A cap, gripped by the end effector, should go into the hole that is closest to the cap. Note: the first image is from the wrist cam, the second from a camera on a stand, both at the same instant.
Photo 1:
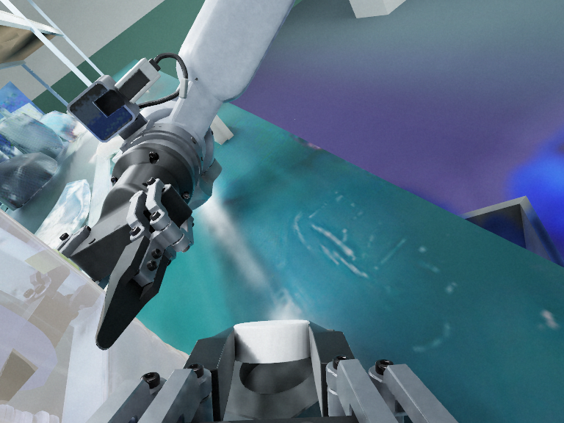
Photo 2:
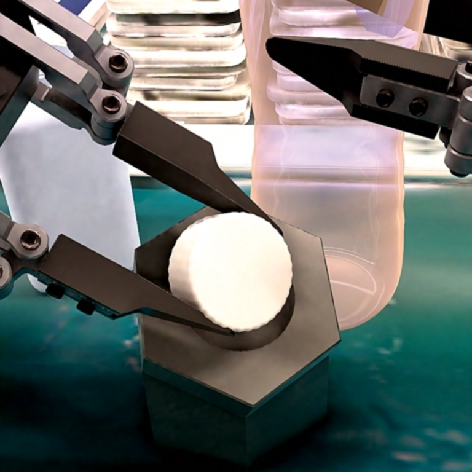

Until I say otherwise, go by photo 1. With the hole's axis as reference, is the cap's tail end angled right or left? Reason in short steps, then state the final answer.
Leading end at (273,356)
10 mm back along its center line: (272,334)
If it were straight, that would be at (268,338)
The difference has a component of 4.6 px right
At about 2.14 px/mm, that's 4.6 / 2.14 = 2.1 mm
Its tail end leans asin(2.1 / 10) = 12° that way, so its leading end points left
Final answer: right
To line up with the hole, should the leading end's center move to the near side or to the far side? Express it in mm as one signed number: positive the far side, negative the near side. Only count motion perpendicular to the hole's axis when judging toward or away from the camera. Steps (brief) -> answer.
Photo 1: leading end at (273,356), hole at (277,364)
Photo 2: leading end at (220,272), hole at (237,294)
Let g be the gap along the axis, d the offset away from photo 1's camera, and s the offset to the right in photo 1
s ≈ -1.1 mm
In photo 1 it looks 3.8 mm out along the axis: 0.81 g + 0.59 d = 3.8
In photo 2 it looks -7.9 mm across the axis (right is positive): 1.0 d + 0.09 s = -7.9
Solving: g = 10.4 mm, d = -7.8 mm
Final answer: 7.8
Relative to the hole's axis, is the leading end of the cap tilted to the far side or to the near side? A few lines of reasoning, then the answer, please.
If it were straight, the cap would be seen about 55° from end-on
It's seen about 82° from end-on
Its tail end leans 82 - 55 = 27° to the far side, so its leading end points to the near side
Final answer: near side
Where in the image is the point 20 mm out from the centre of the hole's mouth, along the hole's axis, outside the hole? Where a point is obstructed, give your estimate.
(268,329)
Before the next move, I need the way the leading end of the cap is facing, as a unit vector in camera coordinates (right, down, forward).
[0.05, 0.97, -0.23]
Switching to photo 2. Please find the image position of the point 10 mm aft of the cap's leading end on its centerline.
(235,271)
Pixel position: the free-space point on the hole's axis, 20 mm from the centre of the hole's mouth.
(247,271)
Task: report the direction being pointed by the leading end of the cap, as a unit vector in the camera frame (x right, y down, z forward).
[-0.49, 0.05, 0.87]
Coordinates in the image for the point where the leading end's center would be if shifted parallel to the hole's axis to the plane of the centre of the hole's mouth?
(216,284)
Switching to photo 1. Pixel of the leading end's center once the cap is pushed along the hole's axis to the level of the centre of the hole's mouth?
(278,374)
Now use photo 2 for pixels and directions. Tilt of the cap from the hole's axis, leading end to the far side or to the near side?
far side
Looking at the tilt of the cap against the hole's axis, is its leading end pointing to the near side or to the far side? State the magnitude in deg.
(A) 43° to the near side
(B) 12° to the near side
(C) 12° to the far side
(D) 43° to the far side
C
